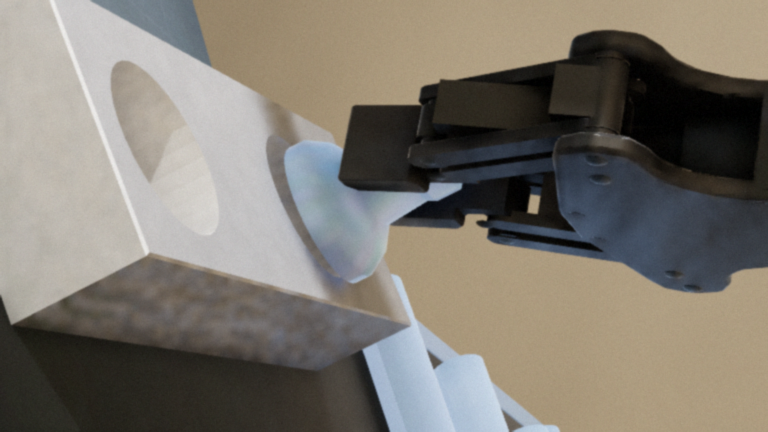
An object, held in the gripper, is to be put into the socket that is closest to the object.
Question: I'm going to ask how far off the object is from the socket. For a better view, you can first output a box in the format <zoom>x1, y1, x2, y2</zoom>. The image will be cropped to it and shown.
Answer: <zoom>180, 60, 450, 330</zoom>
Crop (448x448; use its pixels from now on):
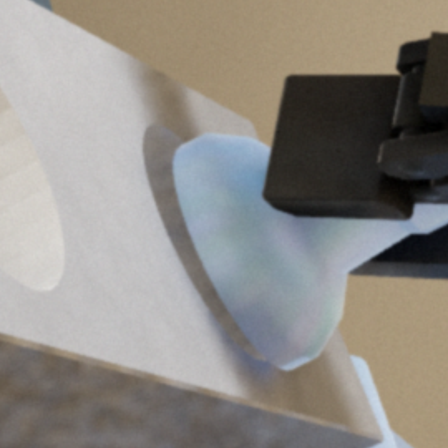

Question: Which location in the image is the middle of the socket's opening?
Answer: [211, 241]

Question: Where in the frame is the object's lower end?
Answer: [237, 257]

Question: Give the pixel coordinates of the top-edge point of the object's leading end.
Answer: [181, 145]

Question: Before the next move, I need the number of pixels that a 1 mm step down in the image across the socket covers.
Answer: 7.1

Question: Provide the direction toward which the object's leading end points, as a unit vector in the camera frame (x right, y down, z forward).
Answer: [-0.87, 0.43, 0.23]

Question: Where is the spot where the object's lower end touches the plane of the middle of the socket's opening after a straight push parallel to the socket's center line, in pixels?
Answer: [221, 265]

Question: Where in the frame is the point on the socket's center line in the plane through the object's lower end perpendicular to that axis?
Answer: [227, 233]

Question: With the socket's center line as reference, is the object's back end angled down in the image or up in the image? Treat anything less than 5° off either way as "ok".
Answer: ok
